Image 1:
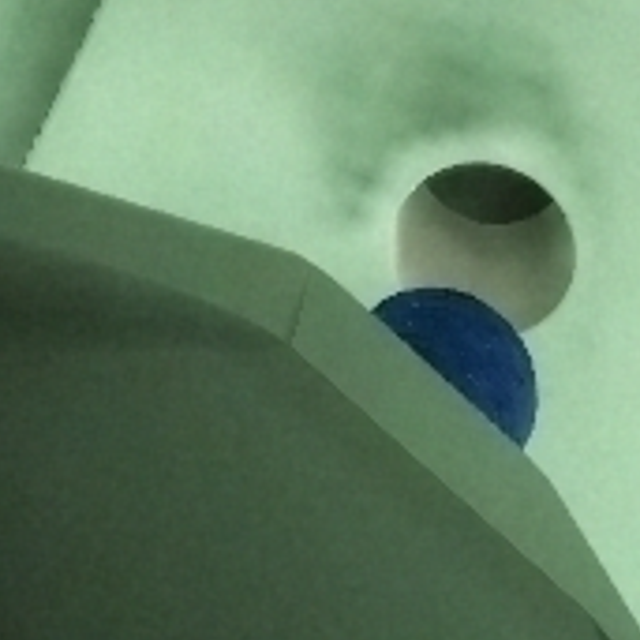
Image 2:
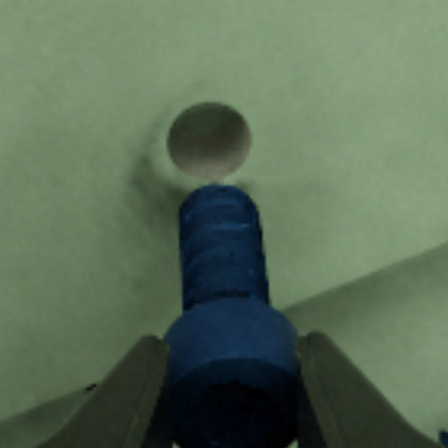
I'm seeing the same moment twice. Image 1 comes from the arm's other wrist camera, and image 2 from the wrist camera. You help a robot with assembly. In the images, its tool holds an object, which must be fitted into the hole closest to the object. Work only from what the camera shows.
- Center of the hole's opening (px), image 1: (481, 252)
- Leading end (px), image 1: (439, 385)
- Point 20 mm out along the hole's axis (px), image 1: (457, 469)
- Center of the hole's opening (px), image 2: (209, 142)
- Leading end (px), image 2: (218, 217)
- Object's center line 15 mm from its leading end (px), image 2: (227, 314)
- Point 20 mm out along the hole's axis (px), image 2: (222, 219)
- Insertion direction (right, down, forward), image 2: [-0.06, -0.35, 0.93]
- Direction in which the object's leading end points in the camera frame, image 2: [-0.05, -0.54, 0.84]
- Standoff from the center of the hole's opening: 16 mm
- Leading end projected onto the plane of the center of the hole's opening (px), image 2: (208, 156)
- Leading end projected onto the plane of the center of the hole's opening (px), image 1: (461, 226)
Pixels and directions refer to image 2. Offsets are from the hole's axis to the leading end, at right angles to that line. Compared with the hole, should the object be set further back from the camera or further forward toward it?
Further forward
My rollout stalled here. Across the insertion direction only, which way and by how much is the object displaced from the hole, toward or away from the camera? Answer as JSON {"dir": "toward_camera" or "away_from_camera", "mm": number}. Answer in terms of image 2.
{"dir": "away_from_camera", "mm": 2}
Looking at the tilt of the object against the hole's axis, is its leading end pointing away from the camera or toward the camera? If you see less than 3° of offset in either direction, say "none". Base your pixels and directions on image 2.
Toward
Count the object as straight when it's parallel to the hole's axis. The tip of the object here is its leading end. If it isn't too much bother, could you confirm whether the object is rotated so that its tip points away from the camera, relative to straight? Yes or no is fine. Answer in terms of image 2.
No
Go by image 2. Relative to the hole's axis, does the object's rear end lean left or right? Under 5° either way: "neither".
neither
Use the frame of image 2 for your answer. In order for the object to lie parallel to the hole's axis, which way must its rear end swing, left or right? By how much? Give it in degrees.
Right, 2.7°
